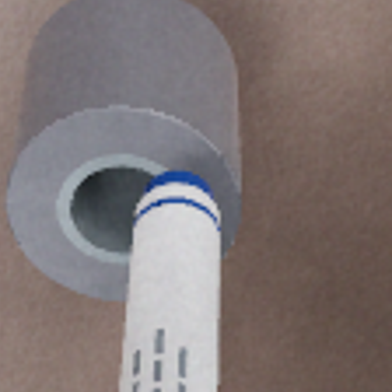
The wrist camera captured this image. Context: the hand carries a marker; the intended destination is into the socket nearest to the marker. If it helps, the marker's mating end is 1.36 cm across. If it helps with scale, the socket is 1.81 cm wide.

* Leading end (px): [178, 197]
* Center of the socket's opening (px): [123, 211]
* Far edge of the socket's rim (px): [122, 254]
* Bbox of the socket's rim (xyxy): [70, 166, 176, 253]
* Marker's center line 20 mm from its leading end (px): [174, 280]
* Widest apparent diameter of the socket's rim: 106 px
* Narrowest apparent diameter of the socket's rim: 87 px
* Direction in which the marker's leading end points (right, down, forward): [0.02, -0.74, 0.67]
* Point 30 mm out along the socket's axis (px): [116, 323]
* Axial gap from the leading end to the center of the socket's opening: 10.8 mm
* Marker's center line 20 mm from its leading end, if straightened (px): [176, 274]

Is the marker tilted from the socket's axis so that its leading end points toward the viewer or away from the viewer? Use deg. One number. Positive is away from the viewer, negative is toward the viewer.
-3

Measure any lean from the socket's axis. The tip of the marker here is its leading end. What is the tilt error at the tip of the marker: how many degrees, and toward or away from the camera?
3° toward the camera

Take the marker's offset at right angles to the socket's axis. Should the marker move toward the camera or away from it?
away

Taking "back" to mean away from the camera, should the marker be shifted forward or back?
back

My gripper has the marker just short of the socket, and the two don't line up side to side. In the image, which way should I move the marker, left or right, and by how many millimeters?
Left, 9.0 mm

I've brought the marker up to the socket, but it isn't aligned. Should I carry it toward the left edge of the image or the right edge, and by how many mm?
The left edge, 9.0 mm

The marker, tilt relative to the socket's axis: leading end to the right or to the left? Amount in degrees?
1° right
